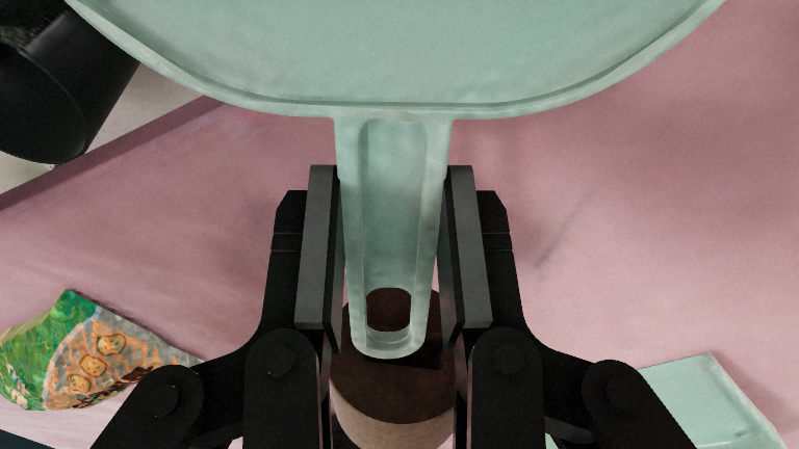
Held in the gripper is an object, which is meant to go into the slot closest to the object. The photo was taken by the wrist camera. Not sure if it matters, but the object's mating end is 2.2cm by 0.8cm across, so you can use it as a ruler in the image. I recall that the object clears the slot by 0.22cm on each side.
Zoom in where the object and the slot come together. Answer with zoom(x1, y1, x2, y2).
zoom(260, 100, 570, 410)
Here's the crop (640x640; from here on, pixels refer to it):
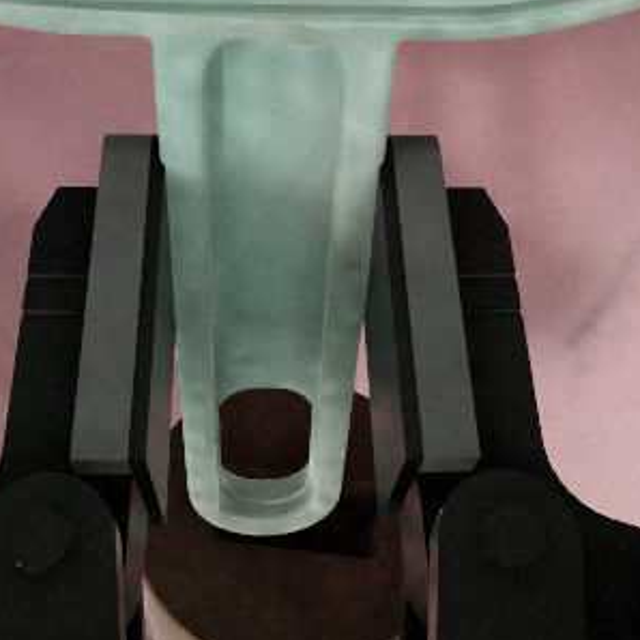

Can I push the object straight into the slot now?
Not yet. Tilt the object's rear end 11° closer to the camera, pivoting on its leading end. Twist it 8° clockwise, as seen from its rear end. Shift the object 4 mm right and 2 mm farther from the camera. Then push it straight in.
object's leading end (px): [263, 516]
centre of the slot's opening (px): [292, 509]
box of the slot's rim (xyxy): [198, 462, 382, 560]
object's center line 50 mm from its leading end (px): [269, 252]
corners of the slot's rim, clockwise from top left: [212, 462], [382, 483], [377, 560], [198, 537]
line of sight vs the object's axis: 36°
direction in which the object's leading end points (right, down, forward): [-0.03, 0.77, 0.63]
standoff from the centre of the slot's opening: 2 mm
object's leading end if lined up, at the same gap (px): [292, 504]
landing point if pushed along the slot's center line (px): [263, 521]
